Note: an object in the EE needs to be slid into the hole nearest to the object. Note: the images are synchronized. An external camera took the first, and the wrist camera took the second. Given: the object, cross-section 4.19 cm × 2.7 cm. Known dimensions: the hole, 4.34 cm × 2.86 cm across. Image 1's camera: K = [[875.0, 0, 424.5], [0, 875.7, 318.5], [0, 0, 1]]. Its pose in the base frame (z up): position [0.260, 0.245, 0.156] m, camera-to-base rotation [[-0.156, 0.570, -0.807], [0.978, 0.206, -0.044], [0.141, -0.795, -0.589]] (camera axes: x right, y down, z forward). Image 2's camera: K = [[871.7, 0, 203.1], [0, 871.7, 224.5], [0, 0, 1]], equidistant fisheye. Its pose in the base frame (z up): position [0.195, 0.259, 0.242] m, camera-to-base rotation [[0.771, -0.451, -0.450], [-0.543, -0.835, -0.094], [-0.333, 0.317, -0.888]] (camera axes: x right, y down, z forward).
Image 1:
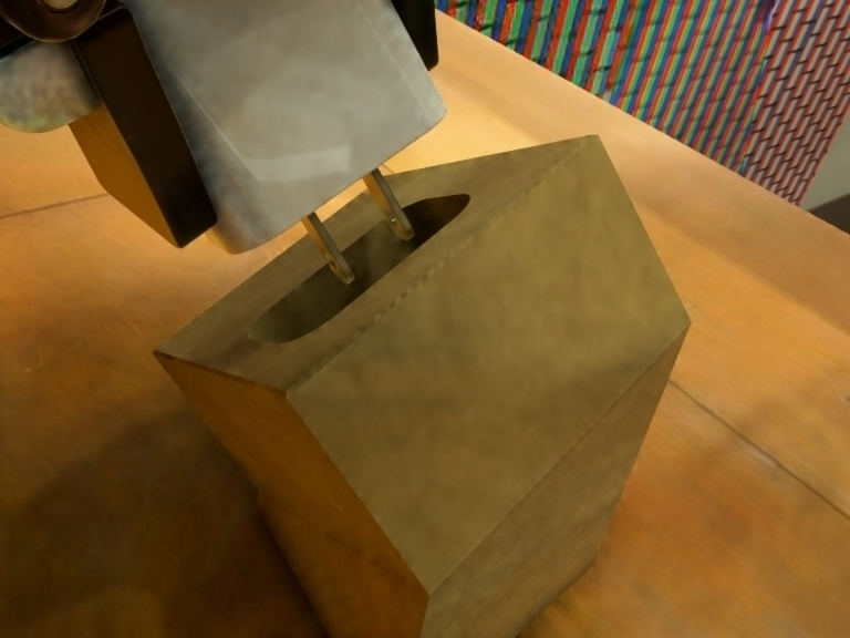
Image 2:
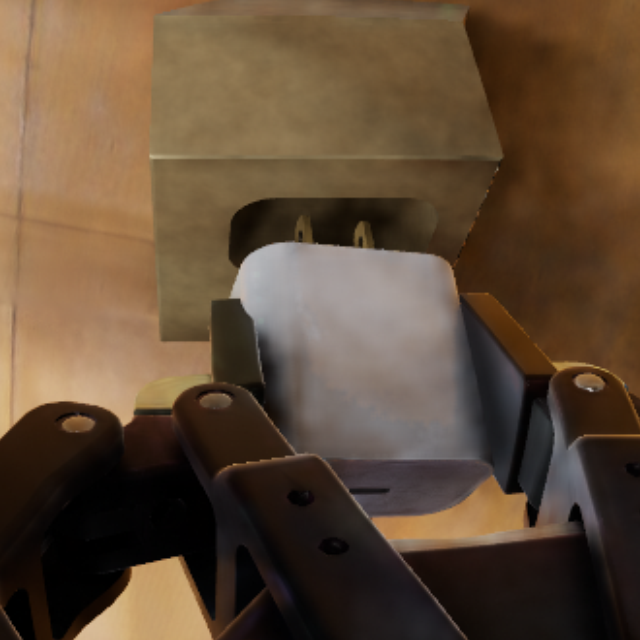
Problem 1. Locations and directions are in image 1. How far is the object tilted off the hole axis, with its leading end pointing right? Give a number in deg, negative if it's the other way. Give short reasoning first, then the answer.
Leading end at [378, 258]
30 mm back along its center line: [282, 101]
If it were straight, that would be at [278, 102]
The difference has a component of 3.3 px right
At about 6.41 px/mm, that's 3.3 / 6.41 = 0.5 mm
Its tail end leans asin(0.5 / 30) = 1° that way, so its leading end points left
Answer: -1
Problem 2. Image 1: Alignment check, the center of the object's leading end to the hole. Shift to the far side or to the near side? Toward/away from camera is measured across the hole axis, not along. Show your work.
Image 1: leading end at [378, 258], hole at [358, 264]
Image 2: leading end at [331, 223], hole at [332, 238]
Let g be the gap along the axis, d the offset away from image 1's camera, and s the offset to the right in image 1
s ≈ 3.4 mm
In image 1 it looks -1.0 mm out along the axis: 0.97 g + 0.25 d = -1.0
In image 2 it looks 0.2 mm across the axis (right is positive): -0.57 d - 0.82 s = 0.2
Solving: g = 0.3 mm, d = -5.2 mm
Answer: far side
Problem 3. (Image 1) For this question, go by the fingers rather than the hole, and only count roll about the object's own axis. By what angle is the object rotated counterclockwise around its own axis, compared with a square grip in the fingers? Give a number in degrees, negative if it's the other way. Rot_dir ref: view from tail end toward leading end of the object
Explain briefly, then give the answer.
Across its leading end, its midline runs from [344, 283] to [410, 235]
Square in the fingers, that would run from [347, 284] to [407, 234]
So it's rolled about 9° clockwise
Answer: -9
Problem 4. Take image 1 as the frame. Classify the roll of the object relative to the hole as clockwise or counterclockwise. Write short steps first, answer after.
Across its leading end, its midline runs from [344, 283] to [410, 235]
Matched to the hole, that would run from [347, 284] to [407, 234]
So it's rolled about 9° clockwise
Answer: clockwise
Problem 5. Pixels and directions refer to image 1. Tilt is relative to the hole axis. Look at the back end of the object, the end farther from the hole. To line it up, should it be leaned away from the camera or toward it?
Away
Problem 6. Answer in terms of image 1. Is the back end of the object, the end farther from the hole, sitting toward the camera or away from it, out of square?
Toward the camera
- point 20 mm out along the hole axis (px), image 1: [295, 166]
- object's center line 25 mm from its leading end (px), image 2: [346, 327]
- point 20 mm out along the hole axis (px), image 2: [342, 322]
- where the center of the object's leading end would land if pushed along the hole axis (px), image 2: [331, 221]
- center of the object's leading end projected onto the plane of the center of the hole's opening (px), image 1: [379, 260]
